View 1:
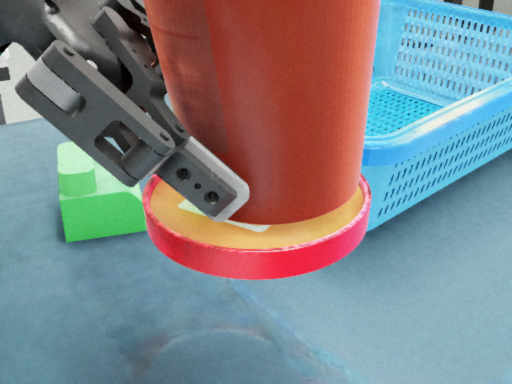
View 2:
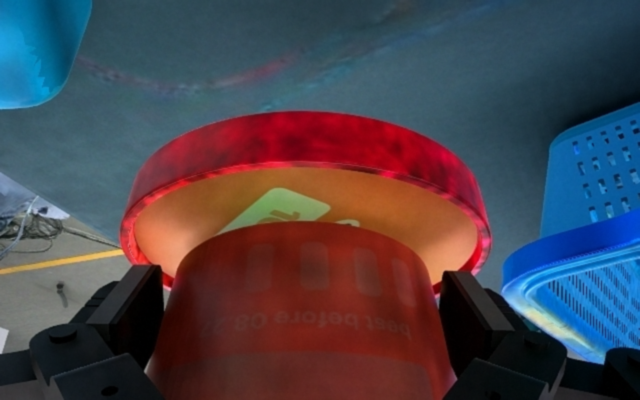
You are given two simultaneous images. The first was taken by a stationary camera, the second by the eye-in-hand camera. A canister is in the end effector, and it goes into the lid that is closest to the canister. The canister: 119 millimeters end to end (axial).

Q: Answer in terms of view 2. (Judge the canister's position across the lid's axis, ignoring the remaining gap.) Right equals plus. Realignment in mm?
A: 0.9 mm
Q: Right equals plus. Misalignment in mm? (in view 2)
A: -0.9 mm
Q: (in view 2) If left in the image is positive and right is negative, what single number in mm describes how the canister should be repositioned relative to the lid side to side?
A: -0.9 mm
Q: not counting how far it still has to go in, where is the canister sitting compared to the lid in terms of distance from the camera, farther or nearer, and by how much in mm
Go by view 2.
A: farther, 9.9 mm
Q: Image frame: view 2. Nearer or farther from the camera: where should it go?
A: nearer
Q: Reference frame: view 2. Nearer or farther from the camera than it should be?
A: farther
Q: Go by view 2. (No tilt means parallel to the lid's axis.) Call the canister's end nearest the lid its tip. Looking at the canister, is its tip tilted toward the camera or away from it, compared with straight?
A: away
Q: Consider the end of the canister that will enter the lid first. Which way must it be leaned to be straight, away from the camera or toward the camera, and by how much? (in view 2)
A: Toward the camera, 3.6°
